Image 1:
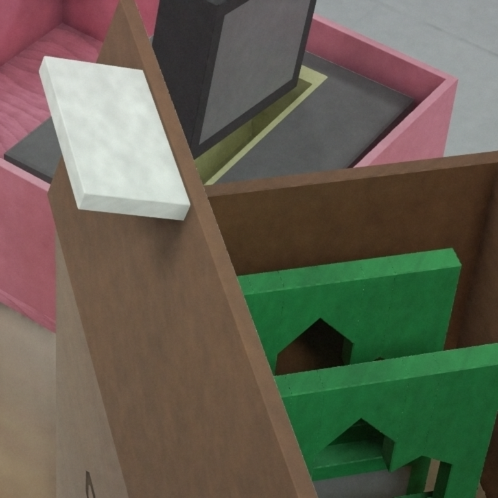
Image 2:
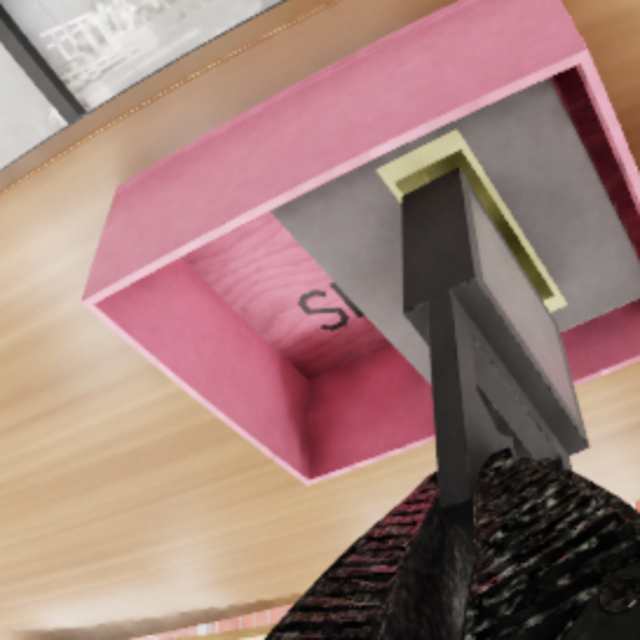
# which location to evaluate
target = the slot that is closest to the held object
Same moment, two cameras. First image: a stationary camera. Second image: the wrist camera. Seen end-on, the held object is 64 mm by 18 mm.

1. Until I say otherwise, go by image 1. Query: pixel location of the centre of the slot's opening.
[226, 123]
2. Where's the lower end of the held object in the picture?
[219, 112]
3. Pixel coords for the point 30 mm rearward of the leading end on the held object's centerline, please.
[236, 25]
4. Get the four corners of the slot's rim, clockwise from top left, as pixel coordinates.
[135, 166], [257, 59], [312, 84], [192, 195]
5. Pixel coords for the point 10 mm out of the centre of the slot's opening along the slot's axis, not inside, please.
[229, 97]
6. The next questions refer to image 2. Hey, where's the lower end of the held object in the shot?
[484, 264]
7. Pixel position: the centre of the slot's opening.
[481, 243]
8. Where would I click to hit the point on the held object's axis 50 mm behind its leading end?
[504, 382]
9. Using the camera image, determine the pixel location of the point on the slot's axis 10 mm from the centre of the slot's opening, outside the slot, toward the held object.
[486, 267]
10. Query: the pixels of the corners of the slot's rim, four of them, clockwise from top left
[393, 182], [461, 148], [555, 295], [497, 320]
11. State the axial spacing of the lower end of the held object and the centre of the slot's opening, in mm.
5.6 mm
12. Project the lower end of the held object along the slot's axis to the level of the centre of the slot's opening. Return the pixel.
[481, 251]
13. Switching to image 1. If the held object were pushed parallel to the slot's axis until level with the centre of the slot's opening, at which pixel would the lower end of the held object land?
[217, 127]
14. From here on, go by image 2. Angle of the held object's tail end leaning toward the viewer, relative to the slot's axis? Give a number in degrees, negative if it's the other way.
9
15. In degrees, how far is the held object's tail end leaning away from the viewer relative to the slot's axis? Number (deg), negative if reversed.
-9
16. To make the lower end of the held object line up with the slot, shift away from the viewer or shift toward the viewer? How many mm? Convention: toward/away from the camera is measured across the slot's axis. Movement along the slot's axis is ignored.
toward, 3.3 mm
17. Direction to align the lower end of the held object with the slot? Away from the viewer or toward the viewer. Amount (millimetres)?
toward, 3.3 mm
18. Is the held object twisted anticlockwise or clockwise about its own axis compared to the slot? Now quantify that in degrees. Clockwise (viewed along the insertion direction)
anticlockwise, 1 deg
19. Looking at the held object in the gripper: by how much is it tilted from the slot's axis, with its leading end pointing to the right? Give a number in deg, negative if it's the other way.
1
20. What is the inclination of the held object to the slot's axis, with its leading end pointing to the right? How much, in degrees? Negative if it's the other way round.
1
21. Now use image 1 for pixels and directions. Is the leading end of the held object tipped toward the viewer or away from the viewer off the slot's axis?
toward
